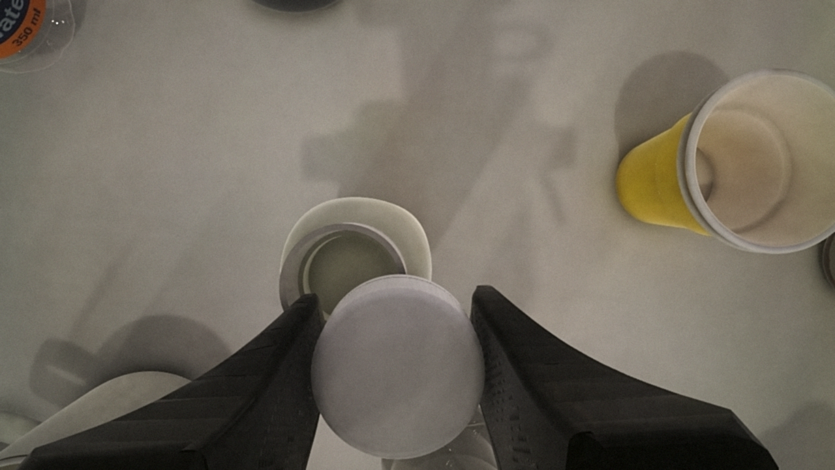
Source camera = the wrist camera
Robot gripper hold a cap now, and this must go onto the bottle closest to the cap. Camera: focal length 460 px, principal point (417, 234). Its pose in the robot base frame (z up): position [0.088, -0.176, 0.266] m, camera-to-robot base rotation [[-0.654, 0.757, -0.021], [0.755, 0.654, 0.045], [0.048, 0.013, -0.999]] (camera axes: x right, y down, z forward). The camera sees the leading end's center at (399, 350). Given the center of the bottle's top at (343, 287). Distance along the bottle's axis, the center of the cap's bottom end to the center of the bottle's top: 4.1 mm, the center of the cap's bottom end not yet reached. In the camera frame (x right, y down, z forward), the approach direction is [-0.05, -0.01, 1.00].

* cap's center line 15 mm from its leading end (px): (398, 372)
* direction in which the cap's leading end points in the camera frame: [-0.03, -0.07, 1.00]
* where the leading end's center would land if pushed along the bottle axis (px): (399, 346)
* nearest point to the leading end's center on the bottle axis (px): (341, 289)

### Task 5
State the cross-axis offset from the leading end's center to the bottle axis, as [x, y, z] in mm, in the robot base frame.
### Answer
[-2.3, -21.1, 0.0]

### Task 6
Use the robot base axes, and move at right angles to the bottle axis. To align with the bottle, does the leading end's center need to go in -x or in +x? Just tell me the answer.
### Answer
-x

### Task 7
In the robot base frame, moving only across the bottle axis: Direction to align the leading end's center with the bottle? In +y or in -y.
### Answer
-y

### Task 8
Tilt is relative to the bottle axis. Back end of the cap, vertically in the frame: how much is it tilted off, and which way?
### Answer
4°, down

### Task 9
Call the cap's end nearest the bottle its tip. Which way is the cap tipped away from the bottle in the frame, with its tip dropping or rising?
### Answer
rising

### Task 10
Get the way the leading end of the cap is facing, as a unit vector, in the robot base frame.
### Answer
[-0.06, -0.03, -1.00]

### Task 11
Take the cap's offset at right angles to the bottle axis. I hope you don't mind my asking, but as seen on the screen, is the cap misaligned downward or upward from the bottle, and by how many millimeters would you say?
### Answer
Downward, 15.6 mm
